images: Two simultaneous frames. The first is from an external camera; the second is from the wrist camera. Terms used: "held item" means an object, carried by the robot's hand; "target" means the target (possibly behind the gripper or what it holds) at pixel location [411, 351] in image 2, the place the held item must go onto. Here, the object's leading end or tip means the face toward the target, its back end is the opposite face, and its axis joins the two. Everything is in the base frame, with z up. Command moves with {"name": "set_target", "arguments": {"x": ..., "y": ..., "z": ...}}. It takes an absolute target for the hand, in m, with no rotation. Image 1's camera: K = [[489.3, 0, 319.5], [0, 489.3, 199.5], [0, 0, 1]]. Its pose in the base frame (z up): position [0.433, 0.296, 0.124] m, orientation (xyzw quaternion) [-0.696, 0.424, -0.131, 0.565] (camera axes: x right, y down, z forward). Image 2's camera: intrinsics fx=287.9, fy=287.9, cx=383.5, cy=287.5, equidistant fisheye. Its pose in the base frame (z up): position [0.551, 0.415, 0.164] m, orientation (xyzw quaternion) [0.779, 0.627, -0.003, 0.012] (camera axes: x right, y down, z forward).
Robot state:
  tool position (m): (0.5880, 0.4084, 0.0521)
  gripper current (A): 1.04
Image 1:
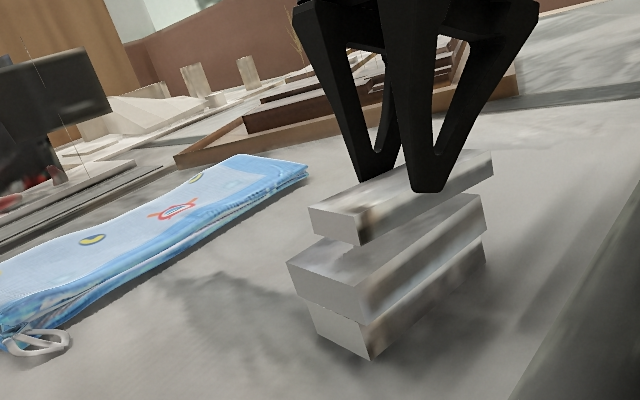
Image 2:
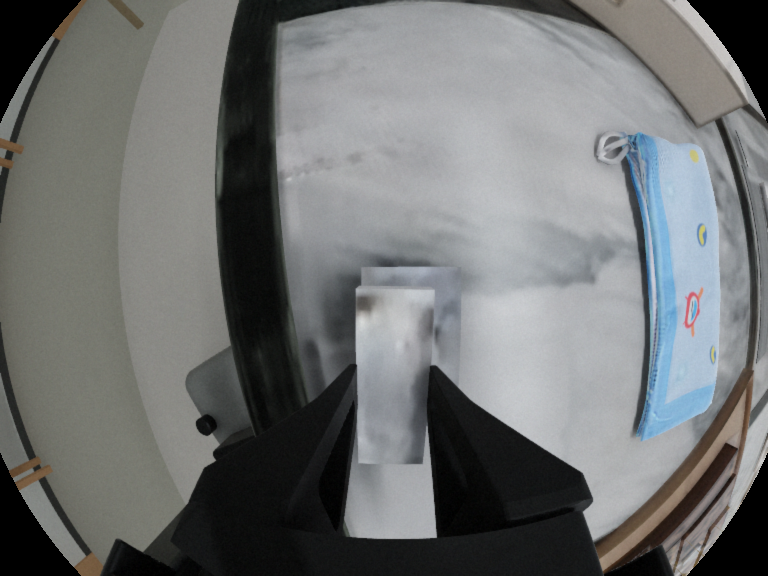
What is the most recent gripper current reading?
1.04 A

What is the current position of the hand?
(0.5880, 0.4084, 0.0521)

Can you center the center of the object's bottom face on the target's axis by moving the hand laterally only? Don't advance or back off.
{"name": "set_target", "arguments": {"x": 0.5806, "y": 0.4189, "z": 0.0521}}
